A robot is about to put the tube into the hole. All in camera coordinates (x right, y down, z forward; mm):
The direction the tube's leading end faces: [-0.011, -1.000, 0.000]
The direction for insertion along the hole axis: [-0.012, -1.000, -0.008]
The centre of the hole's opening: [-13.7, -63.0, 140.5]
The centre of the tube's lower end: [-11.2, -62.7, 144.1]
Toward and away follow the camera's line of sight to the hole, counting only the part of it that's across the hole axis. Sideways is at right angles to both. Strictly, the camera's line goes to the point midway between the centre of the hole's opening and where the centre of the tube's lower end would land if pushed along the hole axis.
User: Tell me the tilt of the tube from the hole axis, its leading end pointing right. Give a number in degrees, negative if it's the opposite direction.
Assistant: 0
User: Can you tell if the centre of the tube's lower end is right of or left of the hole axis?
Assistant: right
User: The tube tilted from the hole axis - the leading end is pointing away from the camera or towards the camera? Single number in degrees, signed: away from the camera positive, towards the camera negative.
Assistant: 0
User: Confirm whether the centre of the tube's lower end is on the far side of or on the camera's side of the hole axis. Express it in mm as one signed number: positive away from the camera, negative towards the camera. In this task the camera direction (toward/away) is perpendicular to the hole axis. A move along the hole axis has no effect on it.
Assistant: +3
